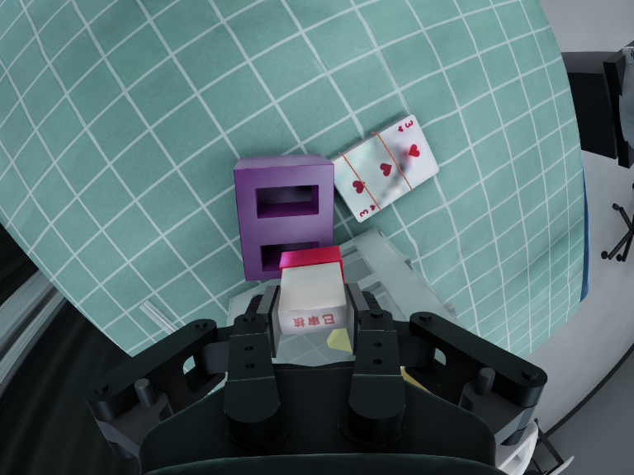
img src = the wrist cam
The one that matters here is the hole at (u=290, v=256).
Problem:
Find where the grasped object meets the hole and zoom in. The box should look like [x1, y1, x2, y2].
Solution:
[190, 190, 360, 360]
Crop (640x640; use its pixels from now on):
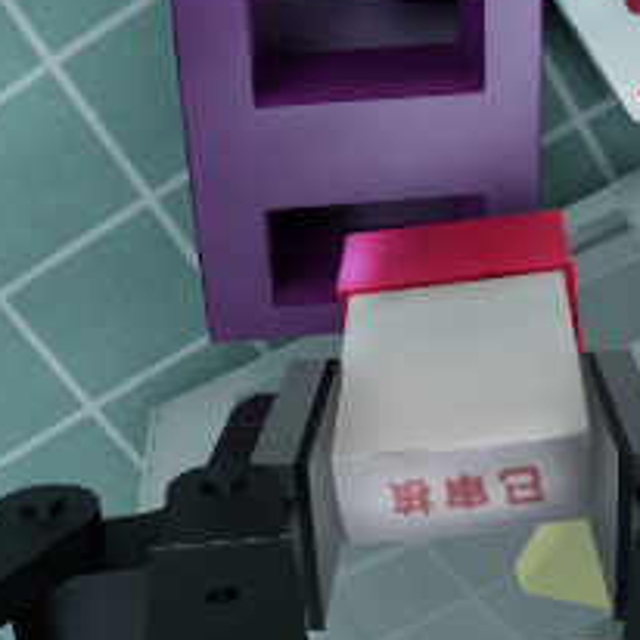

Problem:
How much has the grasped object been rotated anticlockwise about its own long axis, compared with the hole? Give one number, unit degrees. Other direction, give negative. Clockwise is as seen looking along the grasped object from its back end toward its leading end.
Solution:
+7

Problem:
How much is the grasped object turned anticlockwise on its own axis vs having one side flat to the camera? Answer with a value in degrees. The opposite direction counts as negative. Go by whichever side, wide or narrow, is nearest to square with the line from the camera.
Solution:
+6

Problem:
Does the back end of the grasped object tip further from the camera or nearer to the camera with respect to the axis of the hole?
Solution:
Nearer

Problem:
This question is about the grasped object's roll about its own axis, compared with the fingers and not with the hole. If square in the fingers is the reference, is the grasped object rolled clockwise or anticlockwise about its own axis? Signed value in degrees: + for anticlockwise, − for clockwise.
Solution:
+6
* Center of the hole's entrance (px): [377, 251]
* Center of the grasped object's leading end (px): [459, 265]
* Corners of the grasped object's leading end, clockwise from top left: [346, 233], [561, 207], [570, 295], [362, 320]
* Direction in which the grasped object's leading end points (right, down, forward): [-0.03, -0.39, 0.92]
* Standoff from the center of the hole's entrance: 0.8 cm
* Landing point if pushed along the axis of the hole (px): [452, 245]
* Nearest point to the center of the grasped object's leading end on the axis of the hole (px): [382, 271]
